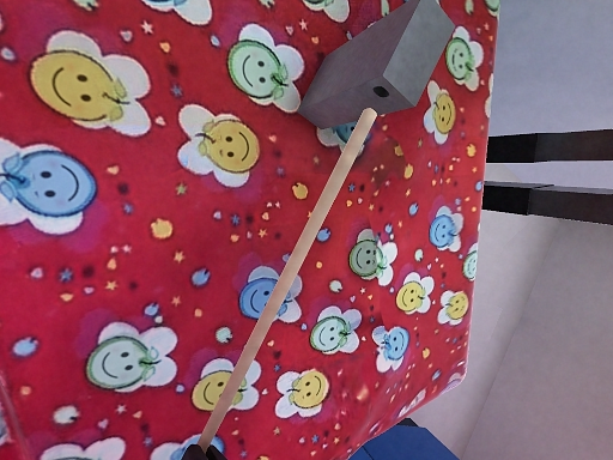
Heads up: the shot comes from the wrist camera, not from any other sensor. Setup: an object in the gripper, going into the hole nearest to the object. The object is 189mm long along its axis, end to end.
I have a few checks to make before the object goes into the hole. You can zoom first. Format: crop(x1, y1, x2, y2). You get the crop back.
crop(310, 50, 440, 180)
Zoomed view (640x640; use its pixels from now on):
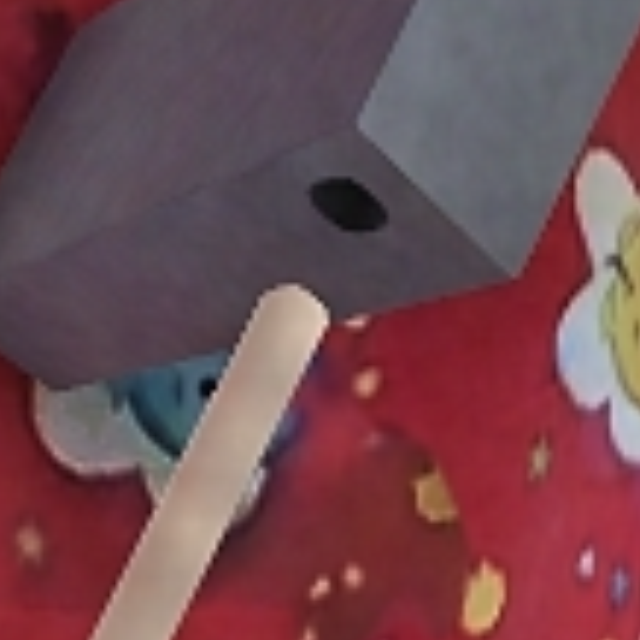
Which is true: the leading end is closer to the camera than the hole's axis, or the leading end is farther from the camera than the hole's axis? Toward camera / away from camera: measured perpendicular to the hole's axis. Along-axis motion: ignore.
closer
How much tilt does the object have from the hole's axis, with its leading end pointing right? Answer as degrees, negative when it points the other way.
+0.1
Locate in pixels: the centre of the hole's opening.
[348, 206]
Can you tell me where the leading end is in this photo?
[298, 302]
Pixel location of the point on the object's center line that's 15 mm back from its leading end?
[206, 486]
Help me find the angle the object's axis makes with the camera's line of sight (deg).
64.6
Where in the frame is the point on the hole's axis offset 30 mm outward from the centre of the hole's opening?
[170, 564]
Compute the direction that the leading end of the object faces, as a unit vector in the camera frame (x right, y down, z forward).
[0.45, -0.89, 0.03]
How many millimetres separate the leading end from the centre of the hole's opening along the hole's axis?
9.4 mm
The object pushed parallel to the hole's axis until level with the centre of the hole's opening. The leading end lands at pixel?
[355, 188]
